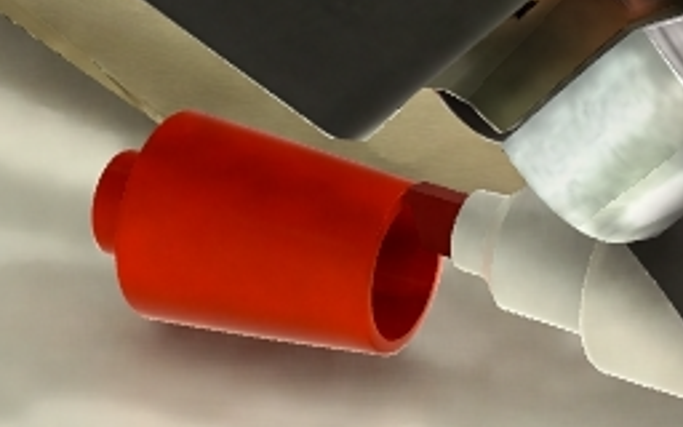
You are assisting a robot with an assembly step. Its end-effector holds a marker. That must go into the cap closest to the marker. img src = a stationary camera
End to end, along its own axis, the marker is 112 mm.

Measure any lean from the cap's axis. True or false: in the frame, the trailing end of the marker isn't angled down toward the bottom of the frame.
False
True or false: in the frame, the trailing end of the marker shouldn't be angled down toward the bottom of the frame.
True
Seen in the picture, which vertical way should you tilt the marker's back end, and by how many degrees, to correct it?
Up, 3°
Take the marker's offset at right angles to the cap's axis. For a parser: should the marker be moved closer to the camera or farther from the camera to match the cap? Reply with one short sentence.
It should be moved farther from the camera.
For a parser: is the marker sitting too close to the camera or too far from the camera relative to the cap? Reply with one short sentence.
It is too close to the camera.
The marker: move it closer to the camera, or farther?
Farther
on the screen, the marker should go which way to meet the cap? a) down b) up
a
